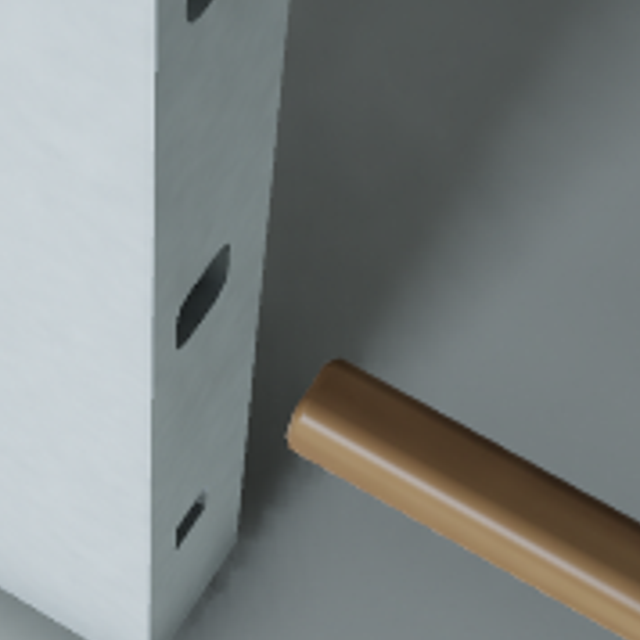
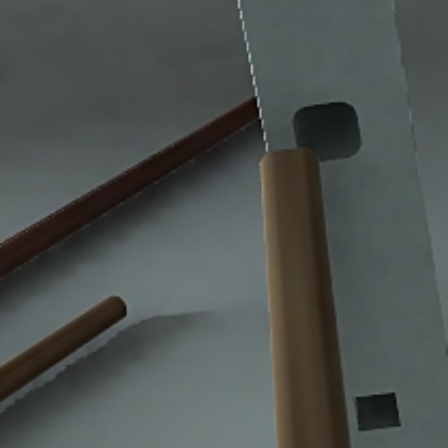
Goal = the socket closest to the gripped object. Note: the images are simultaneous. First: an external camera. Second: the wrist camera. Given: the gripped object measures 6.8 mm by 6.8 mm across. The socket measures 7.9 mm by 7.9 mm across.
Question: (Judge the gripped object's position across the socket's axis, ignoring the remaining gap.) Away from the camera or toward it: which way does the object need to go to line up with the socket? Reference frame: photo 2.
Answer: away
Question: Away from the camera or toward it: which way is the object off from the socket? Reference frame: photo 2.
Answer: toward
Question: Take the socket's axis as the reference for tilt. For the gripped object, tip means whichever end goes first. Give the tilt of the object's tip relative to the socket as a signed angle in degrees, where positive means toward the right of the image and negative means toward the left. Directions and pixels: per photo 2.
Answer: -1.6°
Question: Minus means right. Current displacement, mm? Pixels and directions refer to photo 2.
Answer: 4.5 mm
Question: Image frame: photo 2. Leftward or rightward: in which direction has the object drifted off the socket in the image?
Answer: Leftward
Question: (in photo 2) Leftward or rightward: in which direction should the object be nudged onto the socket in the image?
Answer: Rightward
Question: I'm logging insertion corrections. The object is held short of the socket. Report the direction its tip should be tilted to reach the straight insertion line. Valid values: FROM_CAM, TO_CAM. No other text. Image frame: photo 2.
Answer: FROM_CAM
